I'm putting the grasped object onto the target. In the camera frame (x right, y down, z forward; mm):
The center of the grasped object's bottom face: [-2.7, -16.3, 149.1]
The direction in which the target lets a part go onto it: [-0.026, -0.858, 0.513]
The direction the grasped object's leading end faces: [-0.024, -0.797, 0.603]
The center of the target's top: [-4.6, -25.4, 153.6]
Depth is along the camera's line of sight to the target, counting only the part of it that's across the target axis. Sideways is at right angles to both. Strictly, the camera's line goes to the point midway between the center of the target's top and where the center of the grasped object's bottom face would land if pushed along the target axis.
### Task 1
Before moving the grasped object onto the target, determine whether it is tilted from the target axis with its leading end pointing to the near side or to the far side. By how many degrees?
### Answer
6.3° to the far side
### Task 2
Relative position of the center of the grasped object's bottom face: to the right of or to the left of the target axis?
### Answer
Right
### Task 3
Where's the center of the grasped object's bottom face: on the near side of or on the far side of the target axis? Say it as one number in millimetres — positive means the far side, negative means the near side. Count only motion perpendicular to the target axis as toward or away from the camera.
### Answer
+0.8
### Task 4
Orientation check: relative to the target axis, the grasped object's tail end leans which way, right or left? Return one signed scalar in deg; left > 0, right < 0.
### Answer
+0.2
